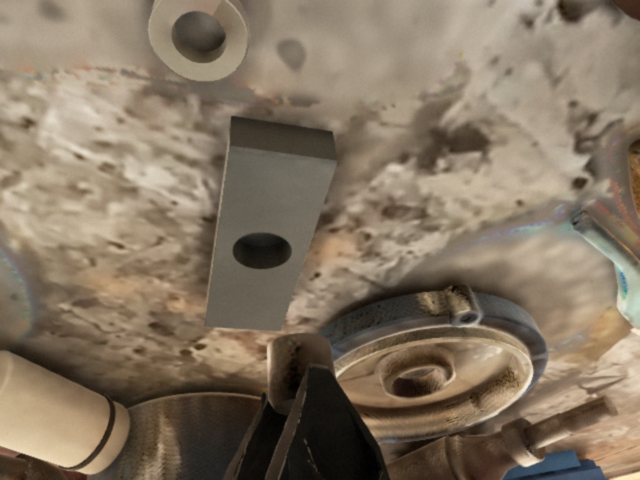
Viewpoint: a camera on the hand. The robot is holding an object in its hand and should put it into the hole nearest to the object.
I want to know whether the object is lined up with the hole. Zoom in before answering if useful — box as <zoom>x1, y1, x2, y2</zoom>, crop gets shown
<zoom>150, 180, 430, 460</zoom>
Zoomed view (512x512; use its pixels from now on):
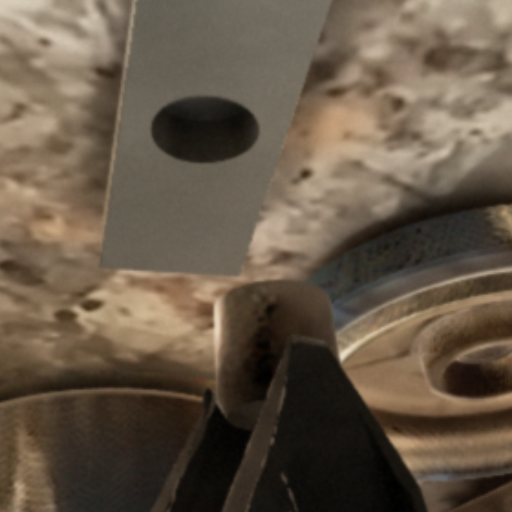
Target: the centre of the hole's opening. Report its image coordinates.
(205, 130)
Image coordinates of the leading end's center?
(272, 305)
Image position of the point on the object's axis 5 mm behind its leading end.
(274, 337)
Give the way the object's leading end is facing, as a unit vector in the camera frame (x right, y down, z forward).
[-0.09, -0.80, 0.60]
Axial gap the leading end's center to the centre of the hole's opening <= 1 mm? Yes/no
no
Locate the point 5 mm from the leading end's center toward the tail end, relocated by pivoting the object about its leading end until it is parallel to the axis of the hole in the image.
(274, 335)
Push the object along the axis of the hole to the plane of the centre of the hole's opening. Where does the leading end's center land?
(260, 128)
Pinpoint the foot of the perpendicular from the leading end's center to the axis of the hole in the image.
(207, 309)
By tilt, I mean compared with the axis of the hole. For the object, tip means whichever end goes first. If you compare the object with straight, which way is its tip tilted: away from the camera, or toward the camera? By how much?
Toward the camera, 6.2 degrees
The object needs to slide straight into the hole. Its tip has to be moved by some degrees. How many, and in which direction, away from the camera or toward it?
6.2 degrees, away from the camera.
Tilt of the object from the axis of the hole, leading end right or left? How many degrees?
left, 0.2 degrees
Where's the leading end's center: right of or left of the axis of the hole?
right
